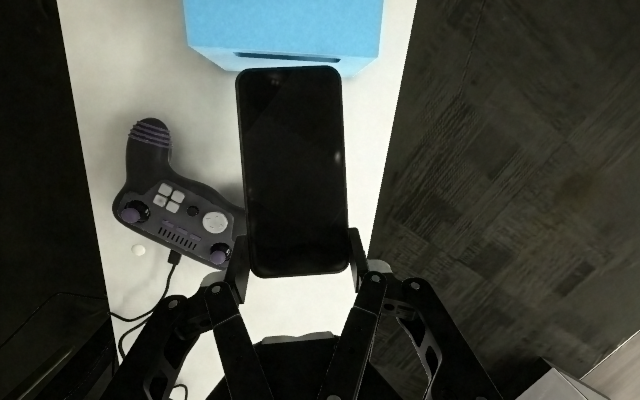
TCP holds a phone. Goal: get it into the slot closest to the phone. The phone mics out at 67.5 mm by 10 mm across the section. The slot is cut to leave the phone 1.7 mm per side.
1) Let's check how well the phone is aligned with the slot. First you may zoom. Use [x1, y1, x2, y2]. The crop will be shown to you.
[140, 0, 470, 330]
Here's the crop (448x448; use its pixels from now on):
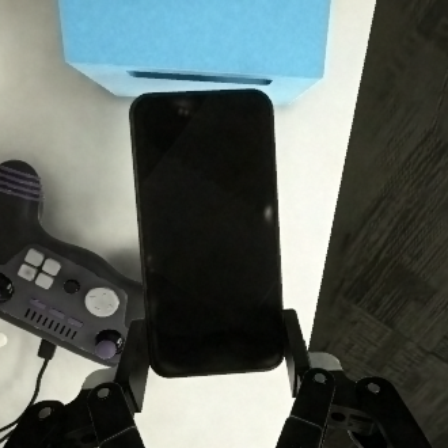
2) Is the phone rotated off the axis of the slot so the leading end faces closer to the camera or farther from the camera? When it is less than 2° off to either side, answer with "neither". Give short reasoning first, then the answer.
If it were straight, the phone would be seen about 80° from end-on
It's seen about 66° from end-on
Its back end leans 80 - 66 = 14° closer to the camera, so its leading end points farther from the camera
Answer: farther
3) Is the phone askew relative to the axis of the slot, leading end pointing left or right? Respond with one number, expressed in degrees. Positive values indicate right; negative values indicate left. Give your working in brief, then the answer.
Leading end at (201, 94)
50 mm back along its center line: (207, 200)
If it were straight, that would be at (201, 200)
The difference has a component of 6.4 px right
At about 2.0 px/mm, that's 6.4 / 2.0 = 3.2 mm
Its back end leans asin(3.2 / 50) = 4° that way, so its leading end points left
Answer: -4
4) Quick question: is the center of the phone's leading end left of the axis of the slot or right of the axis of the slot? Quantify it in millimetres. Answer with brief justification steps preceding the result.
Leading end at (201, 94), slot at (201, 78)
Gap along the axis ≈ 9.0 mm
Pushed straight in, it lands at (201, 72)
Its miss has a component of 0.1 px right
Scale that way ≈ 2.09 px/mm
Offset = 0.1 / 2.09 = 0.0 mm
Answer: 0.0 mm
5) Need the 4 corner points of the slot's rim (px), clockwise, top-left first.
(124, 70), (273, 79), (269, 85), (131, 77)
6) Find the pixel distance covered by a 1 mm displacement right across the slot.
2.0
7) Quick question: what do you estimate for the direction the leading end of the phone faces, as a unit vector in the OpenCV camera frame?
[-0.06, -1.00, -0.08]
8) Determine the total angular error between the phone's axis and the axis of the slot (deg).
15°
